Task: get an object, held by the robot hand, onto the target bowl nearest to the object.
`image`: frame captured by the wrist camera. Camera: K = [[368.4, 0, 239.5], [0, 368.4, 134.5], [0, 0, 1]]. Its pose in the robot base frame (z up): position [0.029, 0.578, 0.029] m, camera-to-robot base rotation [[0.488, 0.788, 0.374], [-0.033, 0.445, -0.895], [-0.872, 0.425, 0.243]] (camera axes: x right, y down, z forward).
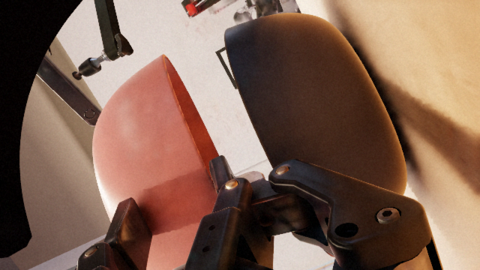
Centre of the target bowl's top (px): (284, 138)
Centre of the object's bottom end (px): (219, 169)
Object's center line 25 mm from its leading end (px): (186, 184)
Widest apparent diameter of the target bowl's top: 252 px
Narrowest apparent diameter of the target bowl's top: 38 px
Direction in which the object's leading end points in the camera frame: [0.91, -0.41, 0.03]
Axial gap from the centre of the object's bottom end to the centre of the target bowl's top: 47.2 mm
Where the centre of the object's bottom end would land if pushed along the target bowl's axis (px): (280, 140)
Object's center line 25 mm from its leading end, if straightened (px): (189, 183)

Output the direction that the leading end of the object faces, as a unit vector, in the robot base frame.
[0.13, -0.24, -0.96]

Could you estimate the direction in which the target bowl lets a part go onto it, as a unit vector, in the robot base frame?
[0.00, 0.00, -1.00]

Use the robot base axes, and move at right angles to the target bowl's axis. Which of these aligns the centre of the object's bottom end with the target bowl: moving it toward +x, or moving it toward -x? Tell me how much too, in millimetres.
+x, 9.0 mm

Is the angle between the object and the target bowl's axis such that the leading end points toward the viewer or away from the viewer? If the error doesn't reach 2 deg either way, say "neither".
Away

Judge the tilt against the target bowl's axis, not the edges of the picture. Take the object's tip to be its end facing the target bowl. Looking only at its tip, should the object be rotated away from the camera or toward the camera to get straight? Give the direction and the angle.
Toward the camera, 15.8°

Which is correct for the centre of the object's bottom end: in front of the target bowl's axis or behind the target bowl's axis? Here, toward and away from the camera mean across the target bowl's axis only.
In front
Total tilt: 15.8 deg
